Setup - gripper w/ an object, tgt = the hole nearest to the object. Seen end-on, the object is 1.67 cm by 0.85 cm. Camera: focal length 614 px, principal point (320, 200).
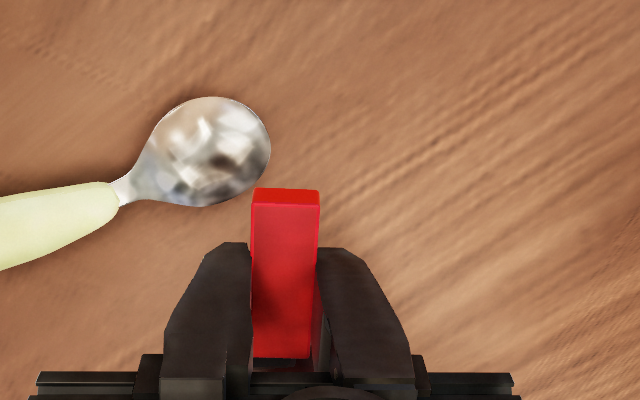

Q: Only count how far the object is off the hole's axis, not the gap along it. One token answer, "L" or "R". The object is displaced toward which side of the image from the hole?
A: R
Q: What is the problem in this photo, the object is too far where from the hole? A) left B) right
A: B
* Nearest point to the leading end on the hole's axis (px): (256, 346)
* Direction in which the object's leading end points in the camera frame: [-0.07, 0.87, 0.49]
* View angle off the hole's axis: 44°
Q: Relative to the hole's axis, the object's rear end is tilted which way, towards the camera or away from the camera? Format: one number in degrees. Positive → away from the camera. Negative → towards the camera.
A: 1
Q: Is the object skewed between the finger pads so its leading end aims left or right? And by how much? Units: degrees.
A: 0°
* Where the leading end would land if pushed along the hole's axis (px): (281, 354)
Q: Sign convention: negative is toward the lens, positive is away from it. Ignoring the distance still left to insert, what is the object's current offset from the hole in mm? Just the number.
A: -3.8
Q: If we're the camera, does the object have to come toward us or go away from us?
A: away from us
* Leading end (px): (279, 348)
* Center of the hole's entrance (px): (259, 352)
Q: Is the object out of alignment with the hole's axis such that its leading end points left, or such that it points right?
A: Left
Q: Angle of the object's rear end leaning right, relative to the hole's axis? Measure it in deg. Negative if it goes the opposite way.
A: 15
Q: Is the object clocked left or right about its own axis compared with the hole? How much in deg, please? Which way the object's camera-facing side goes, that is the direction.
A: 4° right
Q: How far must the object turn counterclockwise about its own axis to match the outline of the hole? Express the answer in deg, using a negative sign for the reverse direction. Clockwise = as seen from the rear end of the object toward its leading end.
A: -4
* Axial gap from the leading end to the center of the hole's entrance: 2.6 mm
